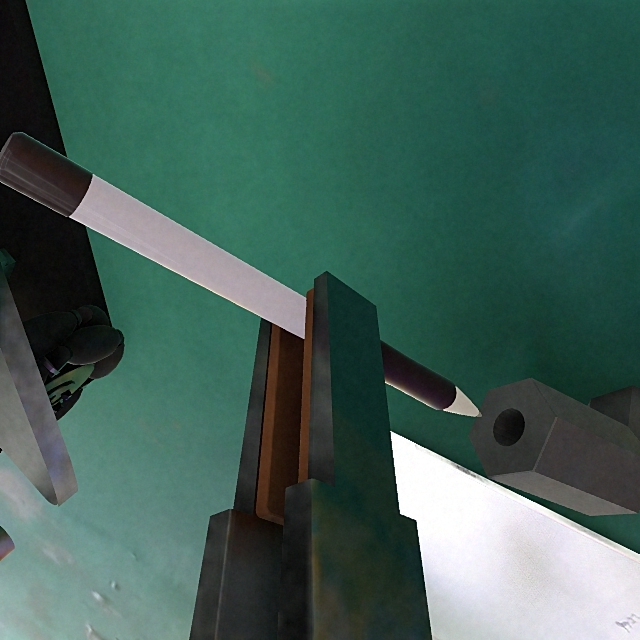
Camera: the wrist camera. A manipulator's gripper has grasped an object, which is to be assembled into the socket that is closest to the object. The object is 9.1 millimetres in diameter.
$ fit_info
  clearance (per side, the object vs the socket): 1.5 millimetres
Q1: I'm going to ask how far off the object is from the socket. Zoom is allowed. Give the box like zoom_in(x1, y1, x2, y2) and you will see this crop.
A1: zoom_in(390, 350, 560, 520)
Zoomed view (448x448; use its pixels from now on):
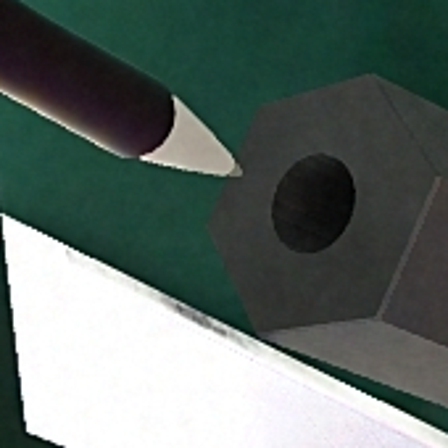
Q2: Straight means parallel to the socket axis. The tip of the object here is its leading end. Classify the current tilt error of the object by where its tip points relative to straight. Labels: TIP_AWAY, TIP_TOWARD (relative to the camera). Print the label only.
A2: TIP_AWAY
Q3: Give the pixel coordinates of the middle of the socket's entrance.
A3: (312, 203)
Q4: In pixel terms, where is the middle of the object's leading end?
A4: (239, 173)
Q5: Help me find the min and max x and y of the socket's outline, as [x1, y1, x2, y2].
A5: [272, 153, 354, 253]
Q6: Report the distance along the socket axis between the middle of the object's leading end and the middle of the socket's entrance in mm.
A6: 12 mm
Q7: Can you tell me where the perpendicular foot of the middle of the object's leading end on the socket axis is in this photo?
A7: (239, 171)
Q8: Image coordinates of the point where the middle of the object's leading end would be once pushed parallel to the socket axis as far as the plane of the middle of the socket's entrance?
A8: (312, 205)
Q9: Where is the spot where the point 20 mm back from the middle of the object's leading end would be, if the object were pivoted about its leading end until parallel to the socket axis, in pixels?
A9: (110, 116)
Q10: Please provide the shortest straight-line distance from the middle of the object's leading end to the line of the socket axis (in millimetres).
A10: 0
